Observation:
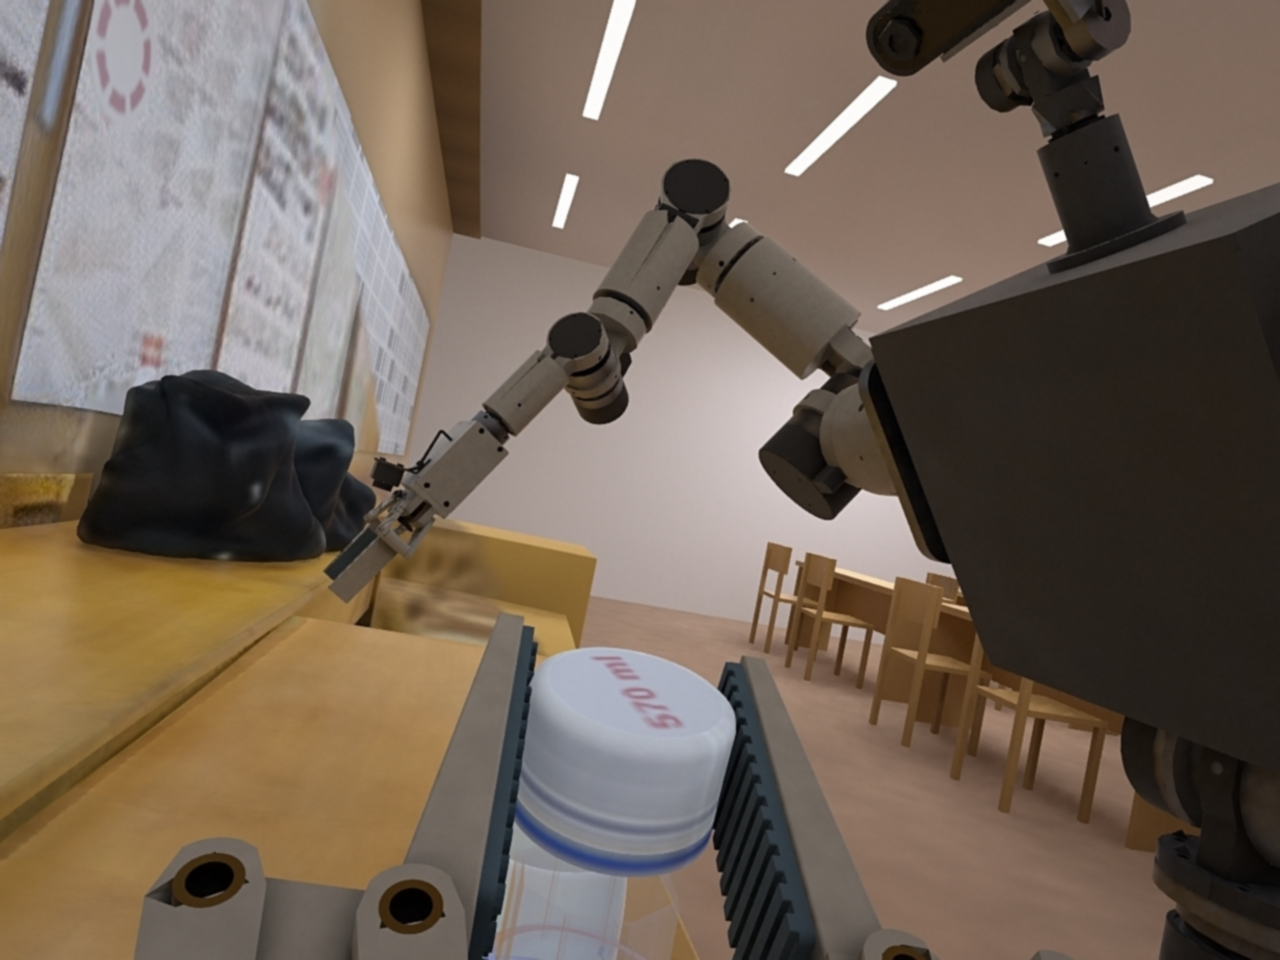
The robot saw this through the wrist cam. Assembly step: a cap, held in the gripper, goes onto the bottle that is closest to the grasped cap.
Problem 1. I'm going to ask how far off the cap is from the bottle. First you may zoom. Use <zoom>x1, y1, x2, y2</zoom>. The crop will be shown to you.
<zoom>370, 500, 830, 960</zoom>
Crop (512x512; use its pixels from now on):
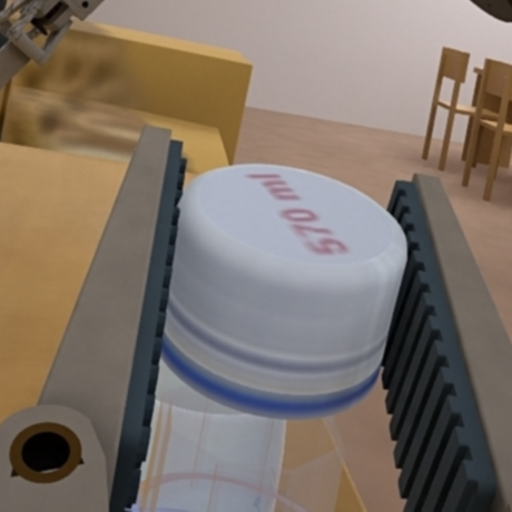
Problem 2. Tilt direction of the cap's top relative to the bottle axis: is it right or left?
Right
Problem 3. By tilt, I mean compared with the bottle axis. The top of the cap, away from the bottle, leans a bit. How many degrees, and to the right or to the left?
2° to the right
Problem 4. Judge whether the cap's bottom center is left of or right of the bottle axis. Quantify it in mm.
0.0 mm
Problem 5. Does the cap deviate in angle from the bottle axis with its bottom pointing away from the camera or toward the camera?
Away
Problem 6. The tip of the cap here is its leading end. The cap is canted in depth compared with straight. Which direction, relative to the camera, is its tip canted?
Away from the camera
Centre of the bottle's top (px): (250, 421)
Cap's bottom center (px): (265, 340)
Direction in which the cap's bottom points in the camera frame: [-0.21, 0.96, 0.19]
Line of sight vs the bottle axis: 65 degrees
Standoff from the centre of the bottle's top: 12.0 mm
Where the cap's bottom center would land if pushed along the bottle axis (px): (250, 422)
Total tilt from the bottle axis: 12 degrees
